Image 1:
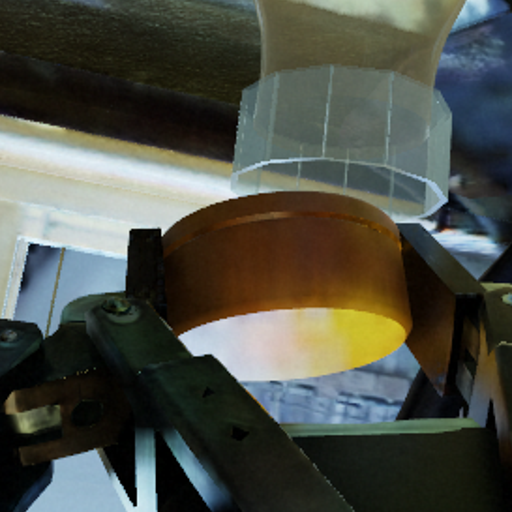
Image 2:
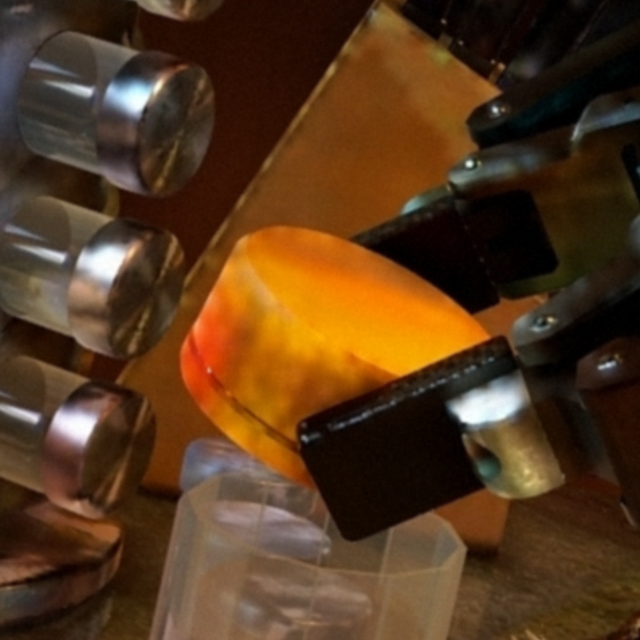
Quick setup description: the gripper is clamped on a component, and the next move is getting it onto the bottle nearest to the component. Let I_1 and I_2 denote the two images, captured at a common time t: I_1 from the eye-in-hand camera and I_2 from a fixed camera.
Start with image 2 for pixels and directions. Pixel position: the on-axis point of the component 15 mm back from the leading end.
(355, 350)

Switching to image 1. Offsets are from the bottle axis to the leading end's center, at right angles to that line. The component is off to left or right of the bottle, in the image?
Left

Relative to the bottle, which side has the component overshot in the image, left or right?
Left

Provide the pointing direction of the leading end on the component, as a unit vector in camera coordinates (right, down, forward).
[-0.03, -0.87, 0.49]

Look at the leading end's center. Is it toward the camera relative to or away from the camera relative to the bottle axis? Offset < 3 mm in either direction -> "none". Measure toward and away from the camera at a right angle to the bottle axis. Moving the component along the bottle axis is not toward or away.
none

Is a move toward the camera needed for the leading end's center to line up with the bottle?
yes

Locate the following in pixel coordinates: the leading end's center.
(274, 247)

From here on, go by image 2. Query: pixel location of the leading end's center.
(316, 422)

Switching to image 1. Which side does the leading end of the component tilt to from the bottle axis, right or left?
left

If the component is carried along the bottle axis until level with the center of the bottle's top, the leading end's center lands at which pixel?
(280, 191)

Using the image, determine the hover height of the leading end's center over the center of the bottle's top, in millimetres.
13.3

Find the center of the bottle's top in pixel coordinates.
(333, 195)

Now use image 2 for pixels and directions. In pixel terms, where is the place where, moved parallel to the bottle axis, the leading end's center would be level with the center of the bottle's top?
(301, 494)

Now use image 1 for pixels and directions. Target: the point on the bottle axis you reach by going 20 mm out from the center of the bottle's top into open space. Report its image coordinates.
(325, 282)

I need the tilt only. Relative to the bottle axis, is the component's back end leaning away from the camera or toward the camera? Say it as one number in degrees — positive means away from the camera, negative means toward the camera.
-13

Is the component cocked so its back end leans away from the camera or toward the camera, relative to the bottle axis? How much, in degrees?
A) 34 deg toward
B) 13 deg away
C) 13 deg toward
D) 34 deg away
C

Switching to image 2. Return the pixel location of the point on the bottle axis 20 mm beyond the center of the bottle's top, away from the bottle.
(351, 409)

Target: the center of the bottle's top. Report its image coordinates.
(327, 520)

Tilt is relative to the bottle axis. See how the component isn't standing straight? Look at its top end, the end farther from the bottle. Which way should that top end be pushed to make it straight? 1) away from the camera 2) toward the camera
1
